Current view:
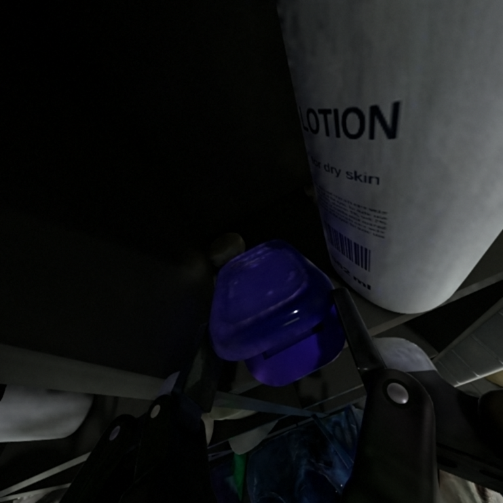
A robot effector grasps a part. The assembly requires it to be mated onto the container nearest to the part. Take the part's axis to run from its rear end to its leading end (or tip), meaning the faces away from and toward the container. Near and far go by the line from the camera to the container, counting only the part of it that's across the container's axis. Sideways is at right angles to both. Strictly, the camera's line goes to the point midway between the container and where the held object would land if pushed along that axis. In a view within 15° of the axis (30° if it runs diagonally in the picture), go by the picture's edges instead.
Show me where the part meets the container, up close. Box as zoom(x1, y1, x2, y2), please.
zoom(140, 180, 430, 470)
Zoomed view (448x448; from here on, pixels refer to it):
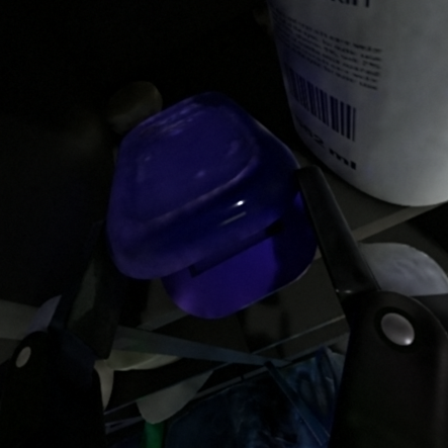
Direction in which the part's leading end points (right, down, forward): [0.45, 0.84, 0.31]
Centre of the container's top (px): (204, 182)
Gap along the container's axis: 24.0 mm
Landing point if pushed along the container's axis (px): (203, 183)
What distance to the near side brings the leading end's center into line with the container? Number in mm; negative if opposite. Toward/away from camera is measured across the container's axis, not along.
-0.2
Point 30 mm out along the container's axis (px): (182, 152)
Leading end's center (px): (186, 160)
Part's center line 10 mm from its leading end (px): (176, 142)
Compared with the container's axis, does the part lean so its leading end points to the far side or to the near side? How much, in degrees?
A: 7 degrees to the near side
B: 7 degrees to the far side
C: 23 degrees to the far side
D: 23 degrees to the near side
D
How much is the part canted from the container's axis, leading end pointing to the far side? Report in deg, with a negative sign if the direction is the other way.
-23
